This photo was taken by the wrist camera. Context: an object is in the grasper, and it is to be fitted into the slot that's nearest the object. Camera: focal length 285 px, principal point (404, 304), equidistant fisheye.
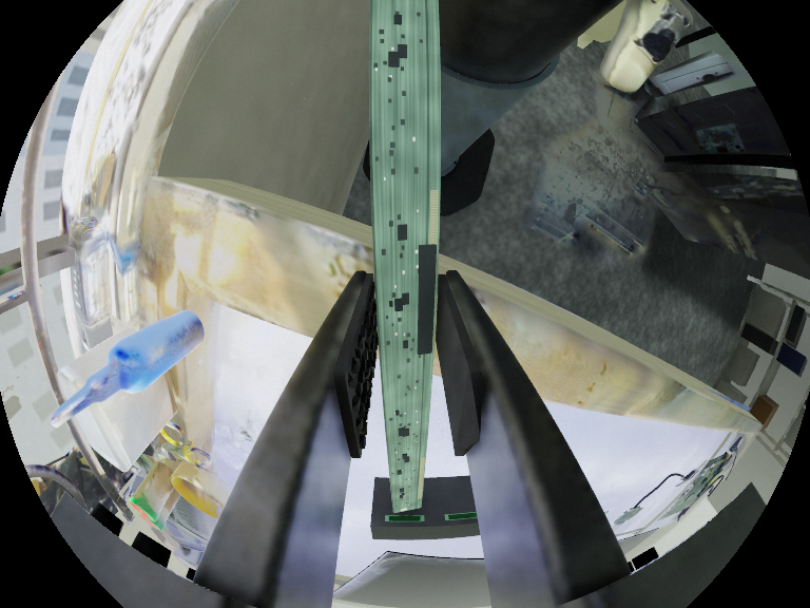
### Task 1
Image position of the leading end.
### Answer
(407, 509)

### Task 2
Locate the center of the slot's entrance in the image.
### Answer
(404, 518)

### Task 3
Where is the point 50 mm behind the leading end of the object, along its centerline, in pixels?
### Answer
(407, 477)

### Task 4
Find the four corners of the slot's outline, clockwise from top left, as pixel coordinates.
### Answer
(388, 516), (420, 516), (420, 521), (388, 520)

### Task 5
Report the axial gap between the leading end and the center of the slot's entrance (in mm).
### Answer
13.2 mm

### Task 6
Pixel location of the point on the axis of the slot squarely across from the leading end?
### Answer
(404, 510)

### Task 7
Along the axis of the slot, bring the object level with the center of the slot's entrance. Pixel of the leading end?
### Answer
(407, 518)

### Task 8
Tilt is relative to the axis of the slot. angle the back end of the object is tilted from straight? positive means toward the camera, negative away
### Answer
+7°

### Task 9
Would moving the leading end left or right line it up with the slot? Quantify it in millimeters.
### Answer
Left, 1.6 mm

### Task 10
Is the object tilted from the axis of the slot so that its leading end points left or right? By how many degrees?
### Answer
Right, 1 degree

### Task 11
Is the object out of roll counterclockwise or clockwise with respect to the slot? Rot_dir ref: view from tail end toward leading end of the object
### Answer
Counterclockwise

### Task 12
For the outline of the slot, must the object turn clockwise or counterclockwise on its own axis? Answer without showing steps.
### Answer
Clockwise
